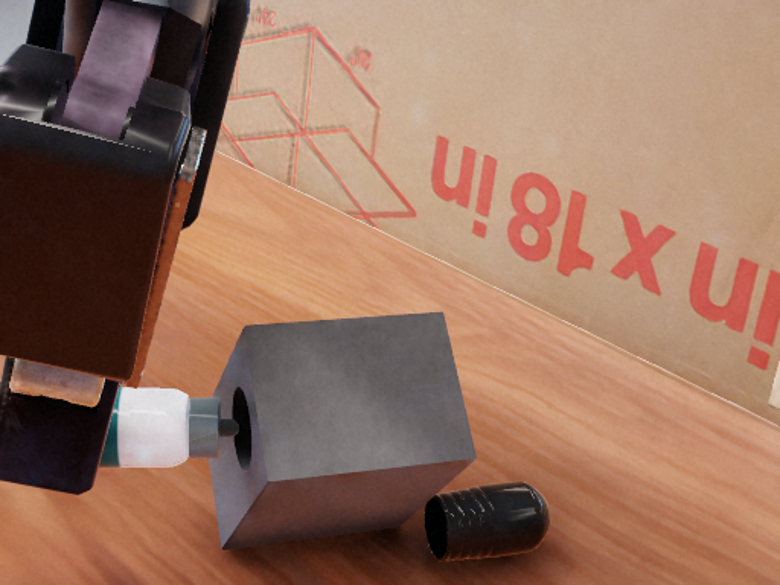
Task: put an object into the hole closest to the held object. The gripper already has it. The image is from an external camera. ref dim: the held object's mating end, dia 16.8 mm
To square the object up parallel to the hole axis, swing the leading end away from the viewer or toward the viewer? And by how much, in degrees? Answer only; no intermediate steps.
Away, 14 degrees
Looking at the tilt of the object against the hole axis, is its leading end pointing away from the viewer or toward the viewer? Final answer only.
Toward
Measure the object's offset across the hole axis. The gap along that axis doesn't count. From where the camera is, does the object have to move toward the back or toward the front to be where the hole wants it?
back
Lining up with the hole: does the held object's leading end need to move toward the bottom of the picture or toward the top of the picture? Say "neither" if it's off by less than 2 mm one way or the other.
neither
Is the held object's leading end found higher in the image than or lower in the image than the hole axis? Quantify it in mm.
0 mm
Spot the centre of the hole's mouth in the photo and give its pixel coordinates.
[241, 429]
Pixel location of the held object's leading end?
[239, 428]
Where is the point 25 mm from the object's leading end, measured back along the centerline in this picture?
[119, 427]
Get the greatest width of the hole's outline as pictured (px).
85 px
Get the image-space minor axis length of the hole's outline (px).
18 px
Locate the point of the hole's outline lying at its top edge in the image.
[238, 386]
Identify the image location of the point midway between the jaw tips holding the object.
[45, 451]
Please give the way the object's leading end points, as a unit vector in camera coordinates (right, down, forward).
[1.00, 0.01, 0.08]
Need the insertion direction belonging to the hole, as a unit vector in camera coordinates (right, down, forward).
[0.94, -0.06, 0.34]
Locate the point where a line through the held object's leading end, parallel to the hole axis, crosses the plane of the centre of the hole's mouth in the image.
[245, 427]
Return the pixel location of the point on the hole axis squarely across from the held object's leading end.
[235, 429]
